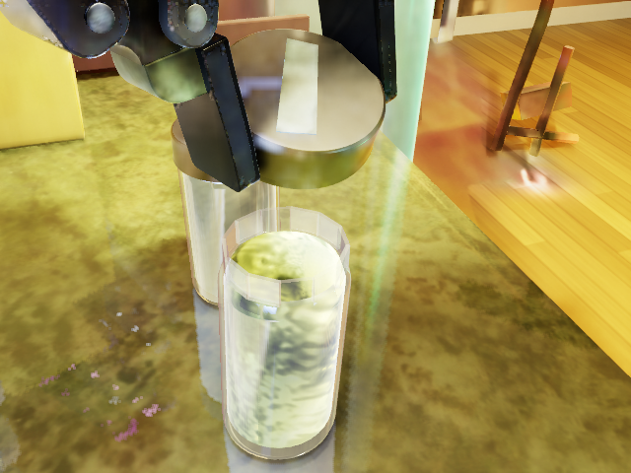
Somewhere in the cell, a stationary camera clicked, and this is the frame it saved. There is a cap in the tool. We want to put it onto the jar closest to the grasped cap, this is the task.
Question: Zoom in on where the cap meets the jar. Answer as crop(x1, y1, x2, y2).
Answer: crop(100, 0, 490, 390)
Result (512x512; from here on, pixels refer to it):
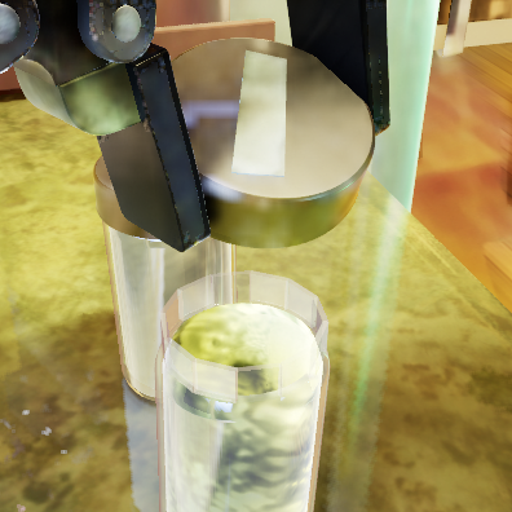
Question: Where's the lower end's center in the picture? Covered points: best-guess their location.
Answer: (252, 160)
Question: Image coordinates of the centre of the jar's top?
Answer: (243, 316)
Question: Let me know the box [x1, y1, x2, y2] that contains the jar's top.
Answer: [159, 270, 327, 371]
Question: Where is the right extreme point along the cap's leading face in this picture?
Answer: (359, 174)
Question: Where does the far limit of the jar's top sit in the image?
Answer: (244, 270)
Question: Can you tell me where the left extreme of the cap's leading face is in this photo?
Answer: (140, 146)
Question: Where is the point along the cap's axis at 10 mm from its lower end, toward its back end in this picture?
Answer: (261, 125)
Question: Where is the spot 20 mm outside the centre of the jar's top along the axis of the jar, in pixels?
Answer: (244, 243)
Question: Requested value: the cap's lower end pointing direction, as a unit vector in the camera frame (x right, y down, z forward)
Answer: [-0.20, 0.54, 0.82]
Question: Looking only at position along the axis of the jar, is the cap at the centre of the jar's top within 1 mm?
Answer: No
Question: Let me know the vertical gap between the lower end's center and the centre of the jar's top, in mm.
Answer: 39.8 mm
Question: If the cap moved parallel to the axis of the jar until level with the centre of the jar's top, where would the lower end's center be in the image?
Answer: (251, 315)
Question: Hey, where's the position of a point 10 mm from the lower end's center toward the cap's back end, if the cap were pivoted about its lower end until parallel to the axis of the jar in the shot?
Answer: (253, 114)
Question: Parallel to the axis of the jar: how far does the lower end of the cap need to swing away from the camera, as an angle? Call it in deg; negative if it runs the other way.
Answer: -21
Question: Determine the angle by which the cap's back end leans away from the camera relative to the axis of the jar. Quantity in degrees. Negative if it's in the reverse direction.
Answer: -21
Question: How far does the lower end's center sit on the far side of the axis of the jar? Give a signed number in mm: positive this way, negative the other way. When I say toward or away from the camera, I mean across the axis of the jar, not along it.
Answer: 0.5
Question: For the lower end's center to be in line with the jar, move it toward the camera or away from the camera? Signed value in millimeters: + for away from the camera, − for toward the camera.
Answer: -0.5
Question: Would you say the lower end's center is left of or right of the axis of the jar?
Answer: Right
